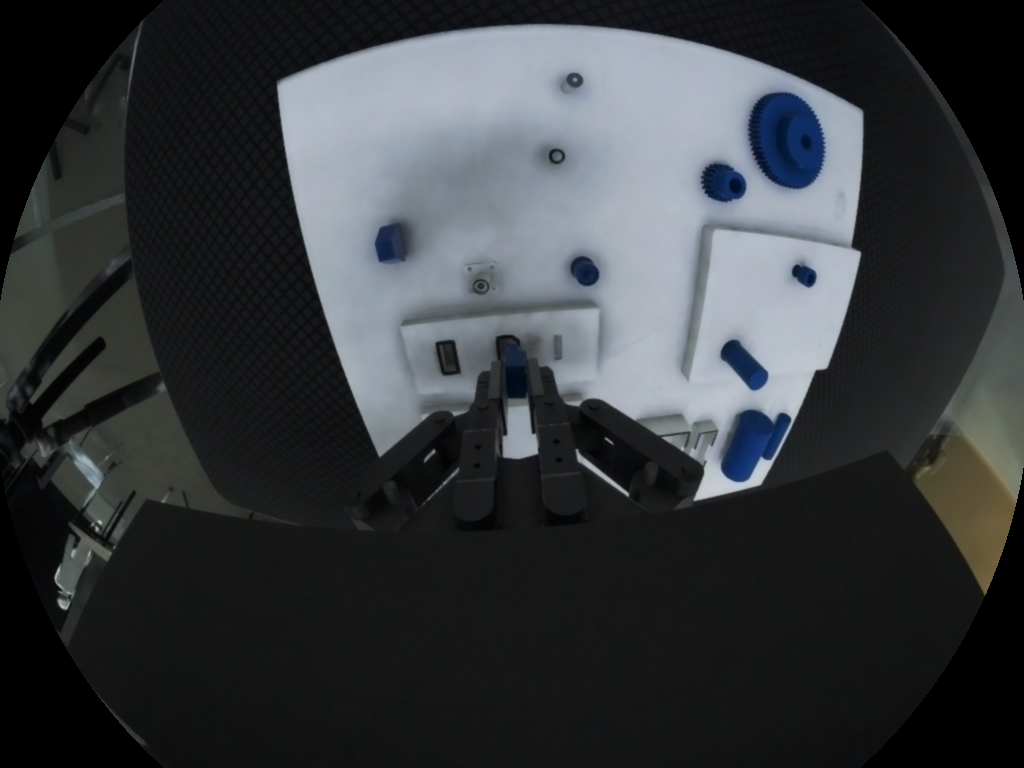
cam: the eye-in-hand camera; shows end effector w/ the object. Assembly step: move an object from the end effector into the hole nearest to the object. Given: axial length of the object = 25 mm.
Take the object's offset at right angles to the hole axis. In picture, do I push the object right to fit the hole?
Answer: No
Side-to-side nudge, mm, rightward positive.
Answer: -3.0 mm
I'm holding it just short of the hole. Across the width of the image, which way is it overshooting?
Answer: To the right.
